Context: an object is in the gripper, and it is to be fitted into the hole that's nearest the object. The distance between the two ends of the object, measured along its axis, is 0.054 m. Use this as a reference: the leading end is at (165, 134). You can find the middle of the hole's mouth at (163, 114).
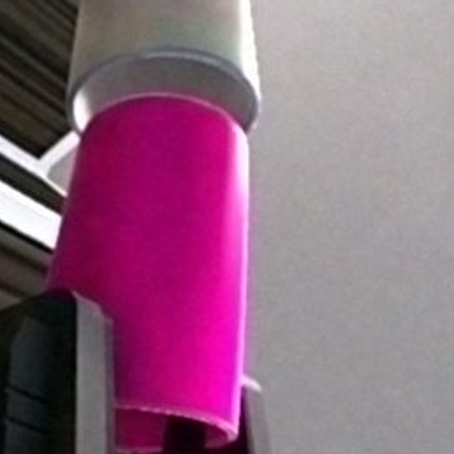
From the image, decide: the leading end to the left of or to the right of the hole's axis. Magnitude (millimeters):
0 mm

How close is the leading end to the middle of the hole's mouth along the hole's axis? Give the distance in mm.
6 mm

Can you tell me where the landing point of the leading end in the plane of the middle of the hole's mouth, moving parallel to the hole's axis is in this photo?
(164, 109)

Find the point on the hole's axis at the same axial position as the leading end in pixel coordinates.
(163, 139)

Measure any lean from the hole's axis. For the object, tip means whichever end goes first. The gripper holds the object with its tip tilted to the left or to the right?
The tip is tilted to the right.

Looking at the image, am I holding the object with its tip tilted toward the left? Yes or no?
No

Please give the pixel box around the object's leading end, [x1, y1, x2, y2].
[89, 87, 241, 174]

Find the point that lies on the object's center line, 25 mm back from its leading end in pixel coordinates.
(153, 258)

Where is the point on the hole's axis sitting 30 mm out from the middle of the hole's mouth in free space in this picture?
(163, 260)

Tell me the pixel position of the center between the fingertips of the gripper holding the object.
(122, 393)
